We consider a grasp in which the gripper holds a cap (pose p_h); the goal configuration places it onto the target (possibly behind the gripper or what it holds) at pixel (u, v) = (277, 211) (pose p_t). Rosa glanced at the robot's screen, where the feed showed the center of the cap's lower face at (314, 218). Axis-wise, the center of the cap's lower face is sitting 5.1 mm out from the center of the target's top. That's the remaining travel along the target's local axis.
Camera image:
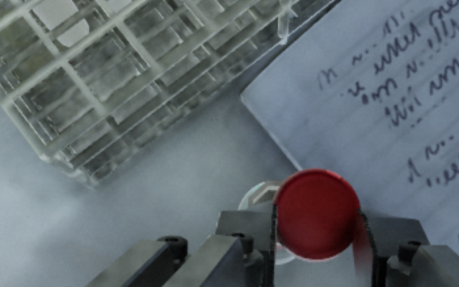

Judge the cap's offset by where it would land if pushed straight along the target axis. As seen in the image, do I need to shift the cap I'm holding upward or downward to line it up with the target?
upward
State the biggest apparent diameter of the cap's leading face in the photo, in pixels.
88
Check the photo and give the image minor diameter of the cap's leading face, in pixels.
85
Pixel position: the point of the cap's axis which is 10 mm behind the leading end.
(315, 214)
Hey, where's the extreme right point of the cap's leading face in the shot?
(357, 217)
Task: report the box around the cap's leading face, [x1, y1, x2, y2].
[271, 175, 357, 262]
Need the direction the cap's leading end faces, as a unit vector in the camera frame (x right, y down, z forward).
[0.05, 0.30, 0.95]
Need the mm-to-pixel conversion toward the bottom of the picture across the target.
3.7
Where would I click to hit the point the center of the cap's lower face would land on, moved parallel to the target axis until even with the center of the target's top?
(313, 219)
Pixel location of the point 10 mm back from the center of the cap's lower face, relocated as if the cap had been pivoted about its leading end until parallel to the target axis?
(317, 214)
